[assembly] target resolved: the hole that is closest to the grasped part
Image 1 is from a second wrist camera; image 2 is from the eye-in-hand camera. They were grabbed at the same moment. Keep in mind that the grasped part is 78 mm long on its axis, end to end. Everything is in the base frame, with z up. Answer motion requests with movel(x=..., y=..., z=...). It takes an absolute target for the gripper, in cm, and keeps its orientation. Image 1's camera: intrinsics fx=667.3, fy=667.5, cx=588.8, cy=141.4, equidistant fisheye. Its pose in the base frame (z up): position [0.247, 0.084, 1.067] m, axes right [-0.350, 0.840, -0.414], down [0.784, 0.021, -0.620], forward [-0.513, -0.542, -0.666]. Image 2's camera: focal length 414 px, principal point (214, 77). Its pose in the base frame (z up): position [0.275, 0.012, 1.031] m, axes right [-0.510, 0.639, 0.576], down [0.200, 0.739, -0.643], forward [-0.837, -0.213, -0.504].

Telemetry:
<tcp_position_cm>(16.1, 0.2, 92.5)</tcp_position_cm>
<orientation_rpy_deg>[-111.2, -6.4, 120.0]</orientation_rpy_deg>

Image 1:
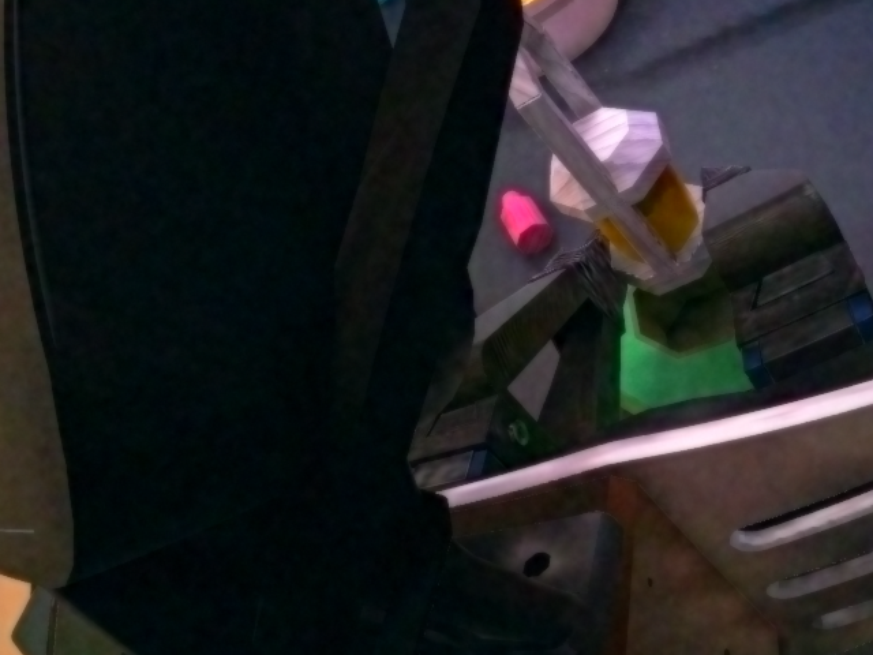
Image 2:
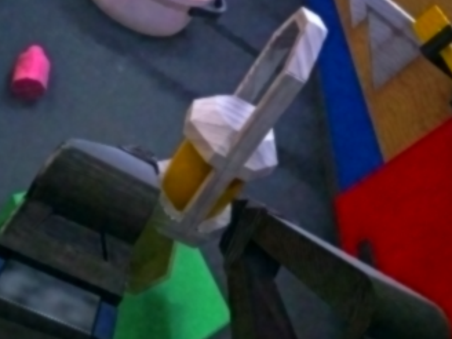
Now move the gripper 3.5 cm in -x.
movel(x=12.6, y=0.2, z=92.5)

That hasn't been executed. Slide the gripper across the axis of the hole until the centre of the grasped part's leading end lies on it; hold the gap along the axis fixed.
movel(x=16.2, y=-0.3, z=92.5)
